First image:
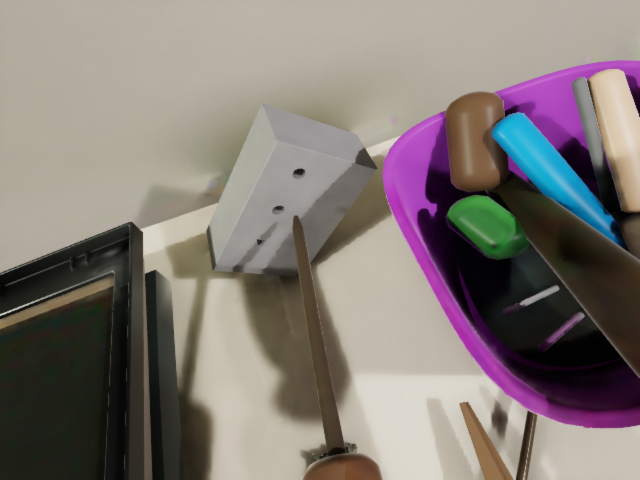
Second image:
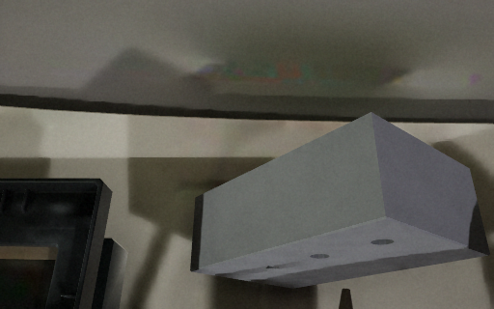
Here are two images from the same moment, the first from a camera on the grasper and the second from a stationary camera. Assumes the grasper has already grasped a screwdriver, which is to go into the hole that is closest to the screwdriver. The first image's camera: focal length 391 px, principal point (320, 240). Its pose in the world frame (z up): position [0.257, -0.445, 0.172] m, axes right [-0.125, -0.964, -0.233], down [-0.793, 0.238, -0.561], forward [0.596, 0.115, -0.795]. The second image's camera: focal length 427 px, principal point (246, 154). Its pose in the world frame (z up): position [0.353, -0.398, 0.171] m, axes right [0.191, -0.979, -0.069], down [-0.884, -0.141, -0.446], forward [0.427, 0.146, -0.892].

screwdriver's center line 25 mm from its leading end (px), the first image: (302, 255)
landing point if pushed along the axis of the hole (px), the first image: (290, 201)
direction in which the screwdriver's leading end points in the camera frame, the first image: [-0.16, -0.70, 0.69]
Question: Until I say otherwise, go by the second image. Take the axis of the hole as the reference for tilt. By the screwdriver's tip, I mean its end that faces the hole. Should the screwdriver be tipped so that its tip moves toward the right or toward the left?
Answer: Its tip should move toward the left.
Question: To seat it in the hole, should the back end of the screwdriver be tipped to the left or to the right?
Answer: right
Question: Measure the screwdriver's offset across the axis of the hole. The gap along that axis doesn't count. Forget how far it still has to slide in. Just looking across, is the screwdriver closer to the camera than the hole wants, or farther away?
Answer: closer
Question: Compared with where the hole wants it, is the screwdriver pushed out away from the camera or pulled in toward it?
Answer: Pulled in
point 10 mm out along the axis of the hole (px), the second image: (321, 288)
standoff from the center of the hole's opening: 10.8 mm
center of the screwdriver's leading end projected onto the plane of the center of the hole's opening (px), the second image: (342, 254)
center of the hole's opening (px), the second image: (319, 256)
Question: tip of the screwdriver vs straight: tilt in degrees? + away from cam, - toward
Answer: +8°
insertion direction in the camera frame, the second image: [0.01, -0.89, 0.45]
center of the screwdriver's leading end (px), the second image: (345, 289)
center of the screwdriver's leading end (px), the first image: (295, 217)
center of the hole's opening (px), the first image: (278, 210)
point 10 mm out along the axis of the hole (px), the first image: (283, 224)
